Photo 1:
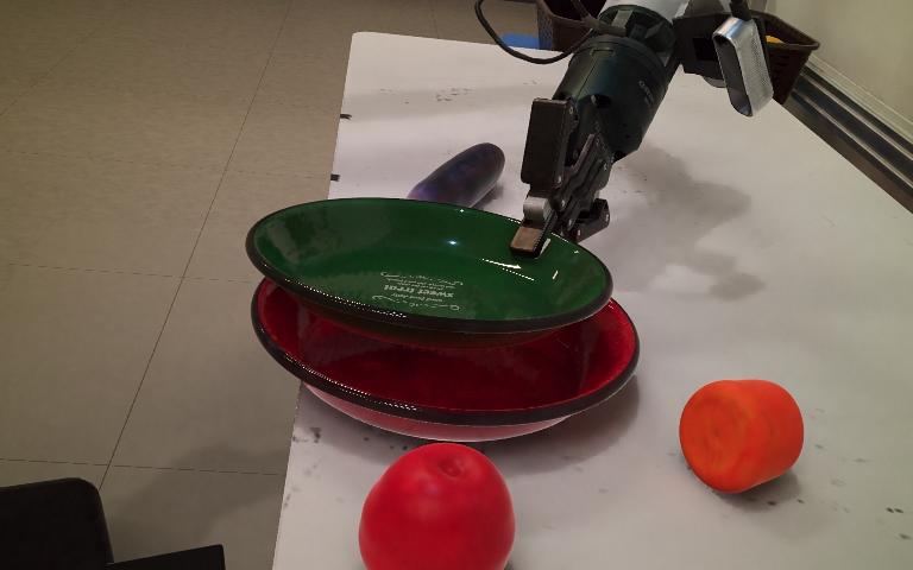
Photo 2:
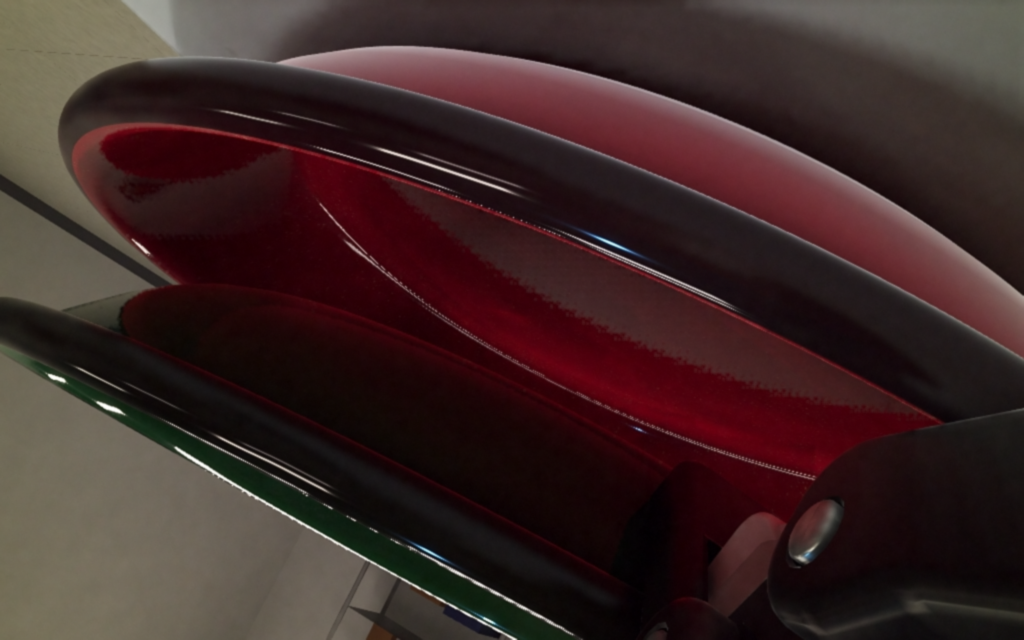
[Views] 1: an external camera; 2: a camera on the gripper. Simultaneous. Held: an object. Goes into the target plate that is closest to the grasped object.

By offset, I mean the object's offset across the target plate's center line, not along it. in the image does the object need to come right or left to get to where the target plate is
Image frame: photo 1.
right

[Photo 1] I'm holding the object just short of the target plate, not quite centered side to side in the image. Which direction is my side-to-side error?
Leftward.

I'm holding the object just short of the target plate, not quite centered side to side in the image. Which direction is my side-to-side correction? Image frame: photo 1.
Rightward.

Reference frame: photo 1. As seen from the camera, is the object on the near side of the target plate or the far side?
near

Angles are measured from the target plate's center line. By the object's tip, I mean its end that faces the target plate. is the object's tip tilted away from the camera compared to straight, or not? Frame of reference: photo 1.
no
